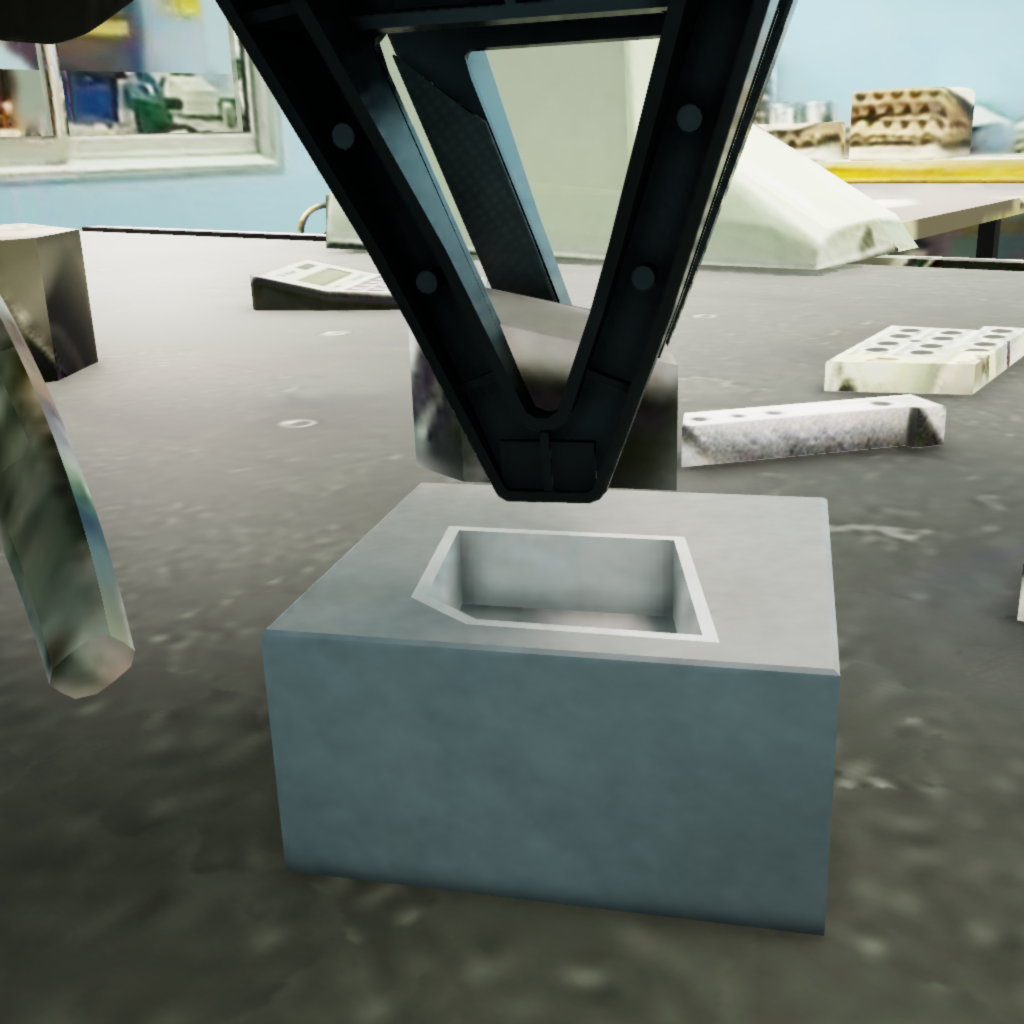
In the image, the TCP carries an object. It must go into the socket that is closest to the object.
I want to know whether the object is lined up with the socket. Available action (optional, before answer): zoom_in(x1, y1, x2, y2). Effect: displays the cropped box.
zoom_in(230, 160, 830, 760)
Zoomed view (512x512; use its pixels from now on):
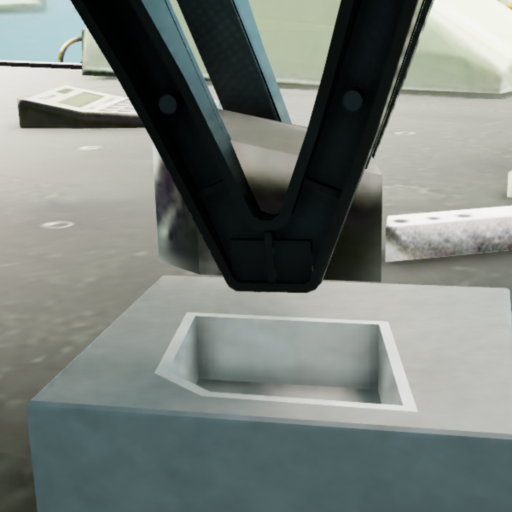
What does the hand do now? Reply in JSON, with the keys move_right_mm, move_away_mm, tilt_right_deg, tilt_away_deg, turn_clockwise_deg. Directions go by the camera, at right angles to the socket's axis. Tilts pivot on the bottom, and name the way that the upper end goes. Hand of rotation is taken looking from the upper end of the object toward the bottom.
{"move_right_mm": 2.0, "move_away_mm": -0.8, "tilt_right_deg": 0, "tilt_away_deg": 0, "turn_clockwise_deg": 0}
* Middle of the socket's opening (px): (286, 355)
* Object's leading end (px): (272, 249)
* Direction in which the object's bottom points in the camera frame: [0.03, 0.95, 0.31]
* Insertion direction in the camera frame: [0.03, 0.95, 0.31]
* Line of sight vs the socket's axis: 69°
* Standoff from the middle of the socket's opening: 19 mm
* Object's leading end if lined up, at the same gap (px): (284, 250)
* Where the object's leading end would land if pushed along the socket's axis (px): (274, 353)
